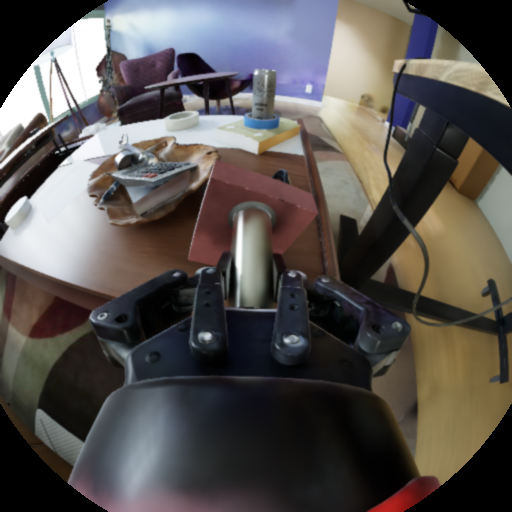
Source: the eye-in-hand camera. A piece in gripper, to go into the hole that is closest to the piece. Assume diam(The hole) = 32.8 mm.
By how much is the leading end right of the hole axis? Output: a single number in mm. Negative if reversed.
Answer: 0.3
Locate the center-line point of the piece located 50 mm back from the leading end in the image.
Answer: (251, 275)
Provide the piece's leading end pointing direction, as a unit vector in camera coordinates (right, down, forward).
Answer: [0.00, -0.86, 0.51]
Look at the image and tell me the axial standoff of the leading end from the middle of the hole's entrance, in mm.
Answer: 1.8 mm
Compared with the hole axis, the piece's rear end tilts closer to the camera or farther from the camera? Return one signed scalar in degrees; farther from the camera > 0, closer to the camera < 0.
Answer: 4
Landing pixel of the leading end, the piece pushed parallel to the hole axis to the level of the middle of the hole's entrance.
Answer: (252, 219)
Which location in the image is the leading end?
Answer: (252, 221)
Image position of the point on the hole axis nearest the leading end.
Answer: (252, 221)
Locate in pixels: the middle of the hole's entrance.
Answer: (252, 219)
